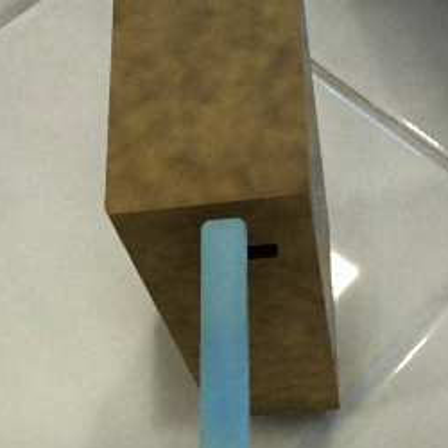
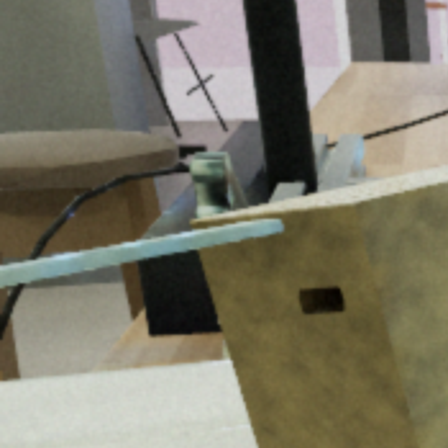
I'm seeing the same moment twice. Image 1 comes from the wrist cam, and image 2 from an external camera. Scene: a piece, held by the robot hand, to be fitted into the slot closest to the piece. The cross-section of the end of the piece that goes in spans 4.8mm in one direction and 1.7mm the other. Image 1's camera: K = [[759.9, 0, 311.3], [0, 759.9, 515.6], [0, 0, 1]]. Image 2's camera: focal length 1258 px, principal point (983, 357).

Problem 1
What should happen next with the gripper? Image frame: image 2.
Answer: Shift the piece 8 mm toward the bottom of the picture and 1 mm toward the viewer. Then push it straight in.
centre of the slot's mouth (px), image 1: (254, 252)
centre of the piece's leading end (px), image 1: (224, 223)
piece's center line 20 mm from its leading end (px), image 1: (224, 393)
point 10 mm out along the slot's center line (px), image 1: (256, 328)
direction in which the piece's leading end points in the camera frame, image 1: [-0.04, -0.95, 0.31]
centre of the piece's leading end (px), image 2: (267, 226)
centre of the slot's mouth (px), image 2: (321, 300)
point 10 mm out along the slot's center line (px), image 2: (232, 328)
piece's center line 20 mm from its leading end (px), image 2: (57, 271)
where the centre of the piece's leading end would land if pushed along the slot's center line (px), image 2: (284, 222)
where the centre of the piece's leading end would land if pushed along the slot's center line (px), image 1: (223, 208)
